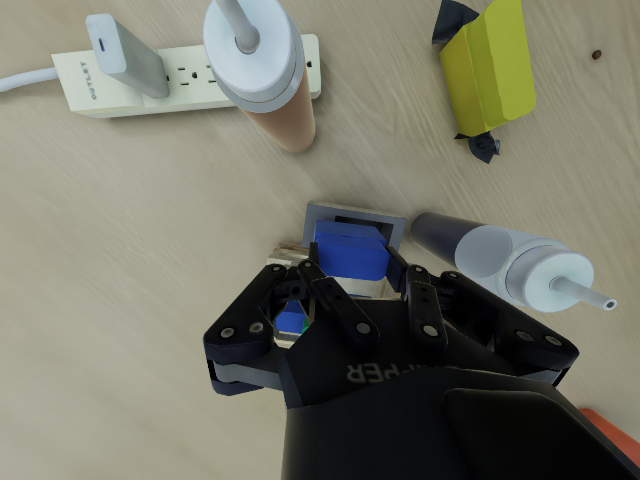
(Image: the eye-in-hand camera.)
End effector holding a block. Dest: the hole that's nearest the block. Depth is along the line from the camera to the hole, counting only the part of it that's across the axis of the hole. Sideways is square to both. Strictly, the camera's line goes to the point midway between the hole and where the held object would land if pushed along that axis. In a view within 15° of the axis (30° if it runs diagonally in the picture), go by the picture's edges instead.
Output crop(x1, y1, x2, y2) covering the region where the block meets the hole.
crop(260, 150, 460, 350)
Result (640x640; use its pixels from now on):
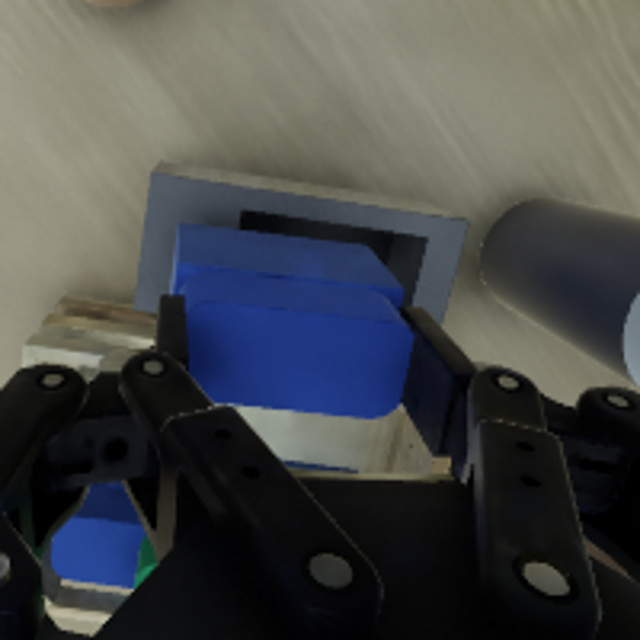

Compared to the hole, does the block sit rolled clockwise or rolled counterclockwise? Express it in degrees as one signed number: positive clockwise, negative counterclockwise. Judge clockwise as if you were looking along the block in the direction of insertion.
-1

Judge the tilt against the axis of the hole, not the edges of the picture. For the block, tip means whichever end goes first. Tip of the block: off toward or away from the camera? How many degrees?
Toward, 7°

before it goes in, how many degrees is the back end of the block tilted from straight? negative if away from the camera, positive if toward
-7°

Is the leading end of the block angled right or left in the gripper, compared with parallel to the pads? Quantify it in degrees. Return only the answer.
0°

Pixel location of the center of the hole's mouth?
(326, 269)

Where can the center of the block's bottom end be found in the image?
(266, 278)

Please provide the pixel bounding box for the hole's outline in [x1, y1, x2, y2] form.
[226, 209, 429, 326]

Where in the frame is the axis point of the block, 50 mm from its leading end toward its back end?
(289, 347)

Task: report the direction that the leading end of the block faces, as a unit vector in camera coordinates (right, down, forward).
[-0.01, -0.38, 0.93]

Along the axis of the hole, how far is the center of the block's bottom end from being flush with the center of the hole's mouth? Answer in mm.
Can't tell exactly from this far: probably 0 to 12 mm. A closer look would settle it.

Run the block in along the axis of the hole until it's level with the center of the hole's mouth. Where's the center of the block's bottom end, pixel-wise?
(264, 273)

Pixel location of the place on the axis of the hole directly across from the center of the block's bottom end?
(329, 273)

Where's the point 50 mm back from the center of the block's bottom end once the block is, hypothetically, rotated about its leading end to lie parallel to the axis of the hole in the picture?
(285, 326)
